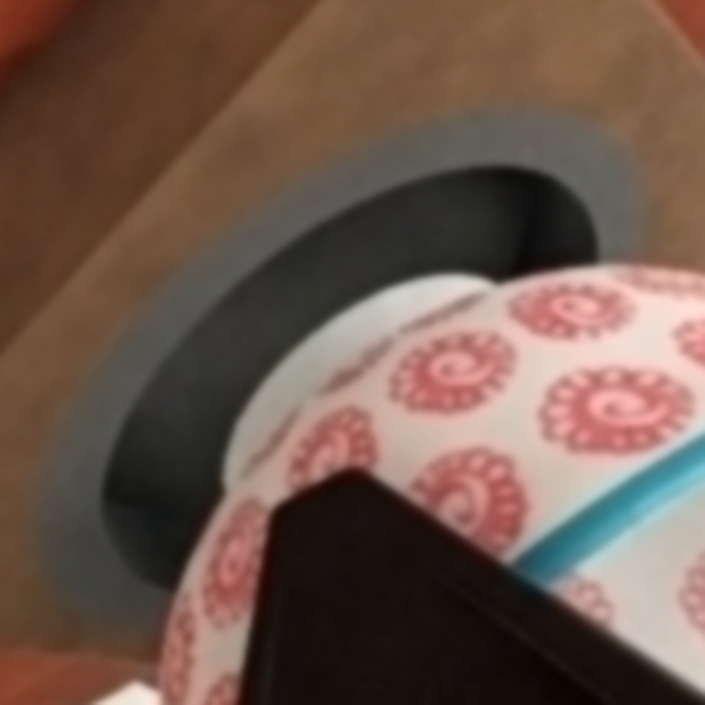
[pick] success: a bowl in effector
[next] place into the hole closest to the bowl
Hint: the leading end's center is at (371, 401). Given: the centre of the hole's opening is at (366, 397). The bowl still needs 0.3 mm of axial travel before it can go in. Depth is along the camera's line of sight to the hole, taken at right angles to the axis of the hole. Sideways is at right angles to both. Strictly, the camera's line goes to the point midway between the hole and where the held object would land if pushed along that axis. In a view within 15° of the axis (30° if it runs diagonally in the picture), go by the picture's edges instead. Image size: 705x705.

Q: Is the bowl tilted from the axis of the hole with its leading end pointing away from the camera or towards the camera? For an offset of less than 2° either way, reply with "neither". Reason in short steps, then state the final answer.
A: If it were straight, the bowl would be seen about 61° from end-on
It's seen about 61° from end-on
Its back end leans 61 - 61 = 0°
Final answer: neither
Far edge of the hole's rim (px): (441, 494)
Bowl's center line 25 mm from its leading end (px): (468, 529)
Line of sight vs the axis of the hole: 61°
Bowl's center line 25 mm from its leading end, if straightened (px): (469, 528)
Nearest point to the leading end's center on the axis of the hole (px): (367, 398)
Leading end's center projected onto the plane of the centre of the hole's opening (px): (370, 399)
